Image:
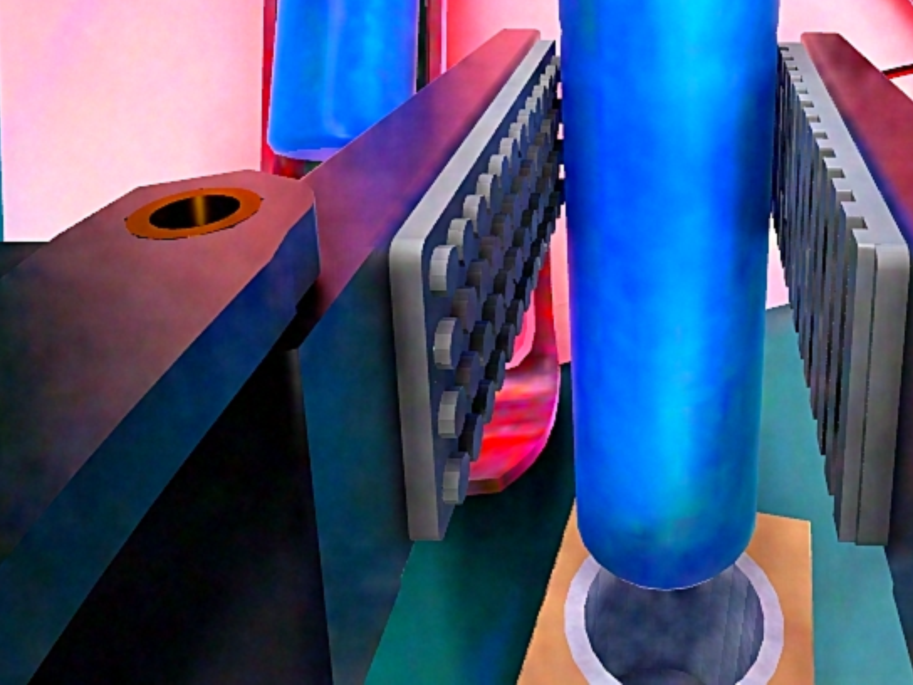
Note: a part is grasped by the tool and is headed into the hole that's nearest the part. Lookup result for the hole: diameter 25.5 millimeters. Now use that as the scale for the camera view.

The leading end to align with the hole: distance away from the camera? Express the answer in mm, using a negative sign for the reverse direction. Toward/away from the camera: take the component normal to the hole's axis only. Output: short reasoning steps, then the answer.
Leading end at (666, 518), hole at (674, 612)
Gap along the axis ≈ 15.6 mm
Pushed straight in, it lands at (657, 607)
Its miss has a component of 2.4 px further from the camera
Scale that way ≈ 6.29 px/mm
Offset = 2.4 / 6.29 = 0.4 mm
Final answer: -0.4
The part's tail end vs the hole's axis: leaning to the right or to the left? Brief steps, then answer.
Leading end at (666, 518)
50 mm back along its center line: (668, 194)
If it were straight, that would be at (700, 187)
The difference has a component of 30.7 px to the left
At about 8.24 px/mm, that's 30.7 / 8.24 = 3.7 mm
Its tail end leans asin(3.7 / 50) = 4° that way, so its leading end points to the right
Final answer: left
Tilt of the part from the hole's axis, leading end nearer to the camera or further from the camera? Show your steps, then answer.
If it were straight, the part would be seen about 46° from end-on
It's seen about 43° from end-on
Its tail end leans 46 - 43 = 3° nearer to the camera, so its leading end points further from the camera
Final answer: further
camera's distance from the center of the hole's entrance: 14.8 cm
